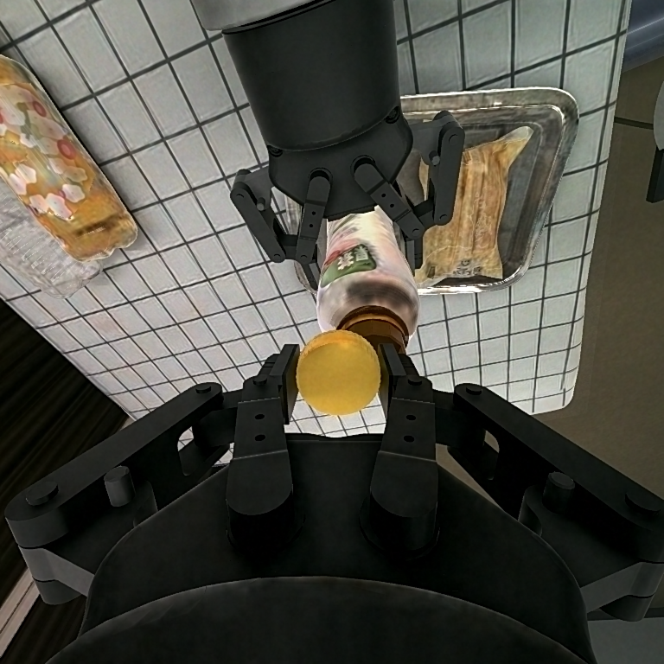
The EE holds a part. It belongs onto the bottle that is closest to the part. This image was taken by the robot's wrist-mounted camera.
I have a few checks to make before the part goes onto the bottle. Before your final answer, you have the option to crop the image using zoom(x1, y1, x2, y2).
zoom(230, 260, 470, 500)
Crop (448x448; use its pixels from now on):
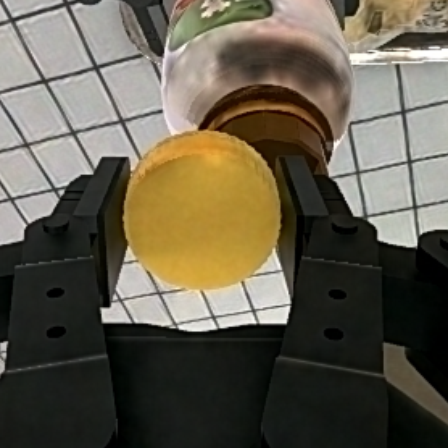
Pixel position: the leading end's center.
x=202, y=200
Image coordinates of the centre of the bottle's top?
x=266, y=184
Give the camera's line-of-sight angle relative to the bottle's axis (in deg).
42
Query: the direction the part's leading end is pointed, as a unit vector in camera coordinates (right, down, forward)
[0.03, -0.34, 0.94]
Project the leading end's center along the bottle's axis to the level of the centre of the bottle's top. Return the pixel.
x=202, y=183
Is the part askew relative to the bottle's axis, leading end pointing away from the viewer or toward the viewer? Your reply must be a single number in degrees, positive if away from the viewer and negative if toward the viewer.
17
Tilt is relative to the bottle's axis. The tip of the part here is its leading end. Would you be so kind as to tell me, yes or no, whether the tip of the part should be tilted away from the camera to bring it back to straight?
No
